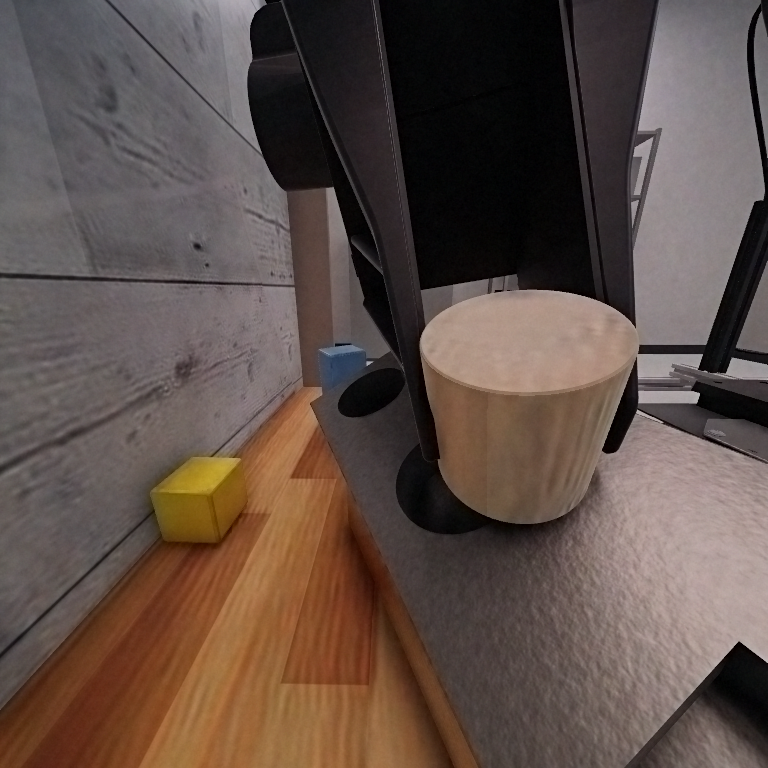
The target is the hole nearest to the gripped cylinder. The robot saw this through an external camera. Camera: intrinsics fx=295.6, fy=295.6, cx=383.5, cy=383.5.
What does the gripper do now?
Tilt the gripped cylinder's rear end 12 deg left and 5 deg away from the camera, pivoting on its leading end. Shift the gripped cylinder 12.1 mm left and 4.6 mm away from the camera. Then guide it straight in.
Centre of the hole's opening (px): [452, 473]
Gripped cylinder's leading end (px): [507, 457]
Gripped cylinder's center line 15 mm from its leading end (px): [510, 403]
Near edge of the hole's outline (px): [469, 531]
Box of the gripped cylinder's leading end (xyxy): [438, 409, 589, 525]
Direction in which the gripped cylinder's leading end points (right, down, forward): [0.21, 0.77, 0.60]
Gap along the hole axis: 5.1 mm
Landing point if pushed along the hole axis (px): [512, 472]
